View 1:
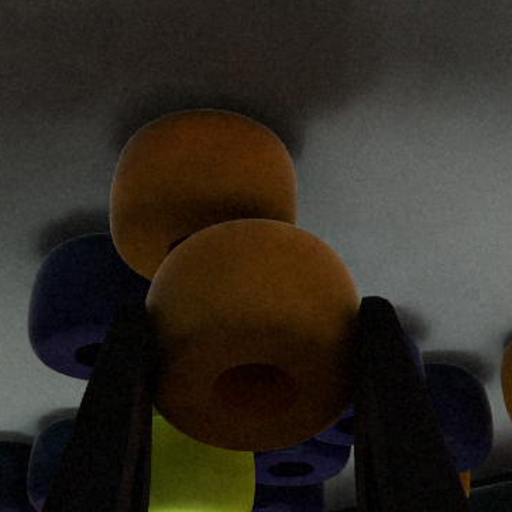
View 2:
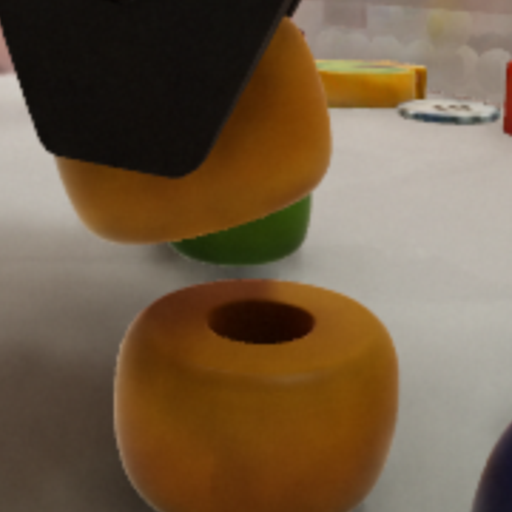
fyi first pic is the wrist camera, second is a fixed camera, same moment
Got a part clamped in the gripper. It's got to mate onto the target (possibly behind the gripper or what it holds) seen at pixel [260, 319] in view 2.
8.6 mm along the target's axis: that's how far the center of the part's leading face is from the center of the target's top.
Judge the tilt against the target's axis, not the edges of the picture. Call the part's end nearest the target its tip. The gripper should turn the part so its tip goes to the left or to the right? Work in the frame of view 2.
So the tip goes to the left.

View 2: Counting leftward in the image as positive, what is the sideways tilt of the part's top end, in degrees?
16°

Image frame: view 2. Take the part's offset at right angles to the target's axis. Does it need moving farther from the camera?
No.

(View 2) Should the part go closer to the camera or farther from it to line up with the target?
Closer

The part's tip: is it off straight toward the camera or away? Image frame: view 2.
Toward, by 4°.
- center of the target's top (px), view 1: (202,254)
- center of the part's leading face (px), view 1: (252,283)
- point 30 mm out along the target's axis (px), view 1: (192,459)
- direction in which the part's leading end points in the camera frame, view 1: [-0.05, -0.56, 0.82]
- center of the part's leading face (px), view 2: (211,209)
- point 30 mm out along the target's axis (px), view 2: (270,8)
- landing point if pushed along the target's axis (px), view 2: (210,285)
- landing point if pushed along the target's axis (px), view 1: (253,229)
